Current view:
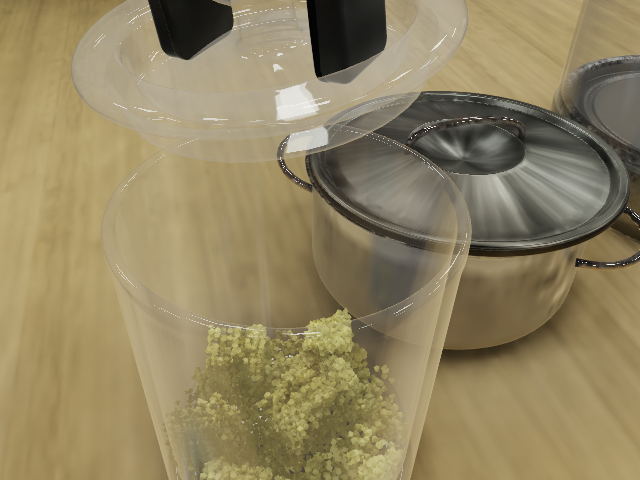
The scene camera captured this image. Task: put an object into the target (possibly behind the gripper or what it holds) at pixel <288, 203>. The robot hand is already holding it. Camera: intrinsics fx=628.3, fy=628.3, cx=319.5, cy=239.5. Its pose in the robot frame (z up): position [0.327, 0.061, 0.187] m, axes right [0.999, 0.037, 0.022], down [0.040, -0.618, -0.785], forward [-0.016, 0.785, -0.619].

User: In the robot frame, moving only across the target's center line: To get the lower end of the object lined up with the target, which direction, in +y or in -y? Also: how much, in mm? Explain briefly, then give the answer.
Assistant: Move right ≈ 2.2 mm, along [1.00, 0.09, 0.00]
Move away from the camera ≈ -24.1 mm, along [-0.09, 1.00, 0.00]
y: 2.2 × 0.09 + -24.1 × 1.0 = -23.9 mm
So: -y, 23.9 mm
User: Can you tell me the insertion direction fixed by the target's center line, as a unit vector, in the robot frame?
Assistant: [0.00, 0.00, -1.00]
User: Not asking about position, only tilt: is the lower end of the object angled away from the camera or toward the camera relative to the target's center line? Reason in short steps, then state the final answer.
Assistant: If it were straight, the object would be seen about 66° from end-on
It's seen about 64° from end-on
Its upper end leans 66 - 64 = 2° toward the camera, so its lower end points away from the camera
So: away
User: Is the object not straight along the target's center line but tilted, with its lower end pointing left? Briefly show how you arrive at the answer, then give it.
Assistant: Lower end at [277, 78]
10 mm back along its center line: [270, 40]
If it were straight, that would be at [276, 39]
The difference has a component of 5.9 px left
At about 4.22 px/mm, that's 5.9 / 4.22 = 1.4 mm
Its upper end leans asin(1.4 / 10) = 8° that way, so its lower end points right
So: no
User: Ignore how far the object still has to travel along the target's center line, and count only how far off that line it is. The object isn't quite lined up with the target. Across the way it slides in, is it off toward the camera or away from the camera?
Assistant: away
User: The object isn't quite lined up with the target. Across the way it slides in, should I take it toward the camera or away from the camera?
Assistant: toward
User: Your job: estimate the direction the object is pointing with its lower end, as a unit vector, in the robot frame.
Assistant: [0.13, 0.06, -0.99]
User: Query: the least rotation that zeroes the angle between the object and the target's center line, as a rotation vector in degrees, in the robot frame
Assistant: [-4, 8, 0]
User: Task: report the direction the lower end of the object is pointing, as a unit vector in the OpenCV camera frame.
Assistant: [0.12, 0.74, 0.66]
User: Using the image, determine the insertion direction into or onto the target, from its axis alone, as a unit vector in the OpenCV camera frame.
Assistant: [-0.02, 0.78, 0.62]
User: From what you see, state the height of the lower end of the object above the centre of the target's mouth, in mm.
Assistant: 20.8 mm
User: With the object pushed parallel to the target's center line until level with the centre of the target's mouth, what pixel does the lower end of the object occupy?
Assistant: [278, 151]
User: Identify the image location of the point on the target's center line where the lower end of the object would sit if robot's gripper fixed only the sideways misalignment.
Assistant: [287, 125]
